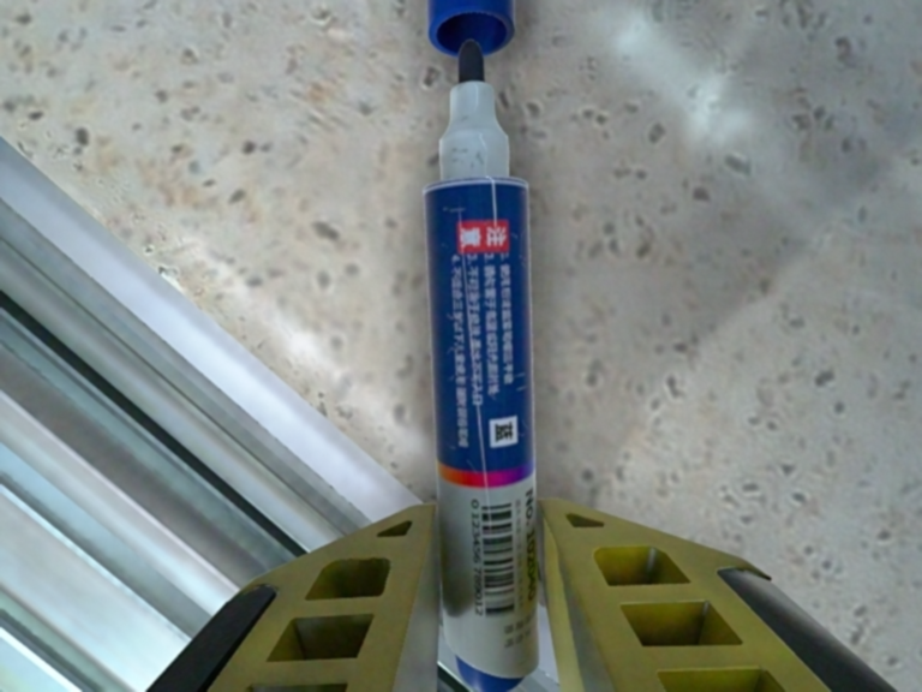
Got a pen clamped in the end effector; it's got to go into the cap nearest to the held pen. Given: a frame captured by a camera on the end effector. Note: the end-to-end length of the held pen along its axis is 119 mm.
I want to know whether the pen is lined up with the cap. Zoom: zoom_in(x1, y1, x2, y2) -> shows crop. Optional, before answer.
zoom_in(350, 0, 640, 290)
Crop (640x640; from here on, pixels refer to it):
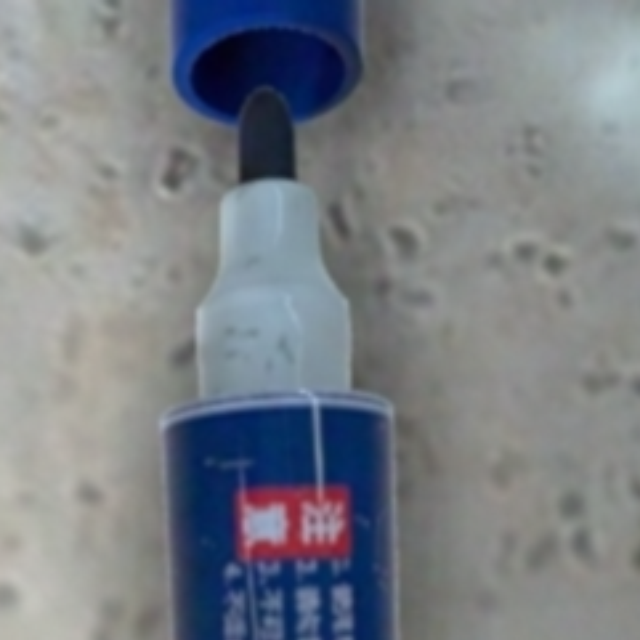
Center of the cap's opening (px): (267, 78)
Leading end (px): (264, 89)
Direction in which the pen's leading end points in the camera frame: [-0.04, -0.99, -0.15]
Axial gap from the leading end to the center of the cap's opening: 3.6 mm
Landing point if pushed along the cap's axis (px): (263, 39)
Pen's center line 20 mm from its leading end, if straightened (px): (271, 362)

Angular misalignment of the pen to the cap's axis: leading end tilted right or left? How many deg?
1 degree left

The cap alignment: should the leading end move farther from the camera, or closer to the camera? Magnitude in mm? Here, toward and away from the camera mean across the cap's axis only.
5.0 mm farther
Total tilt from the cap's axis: 3 degrees
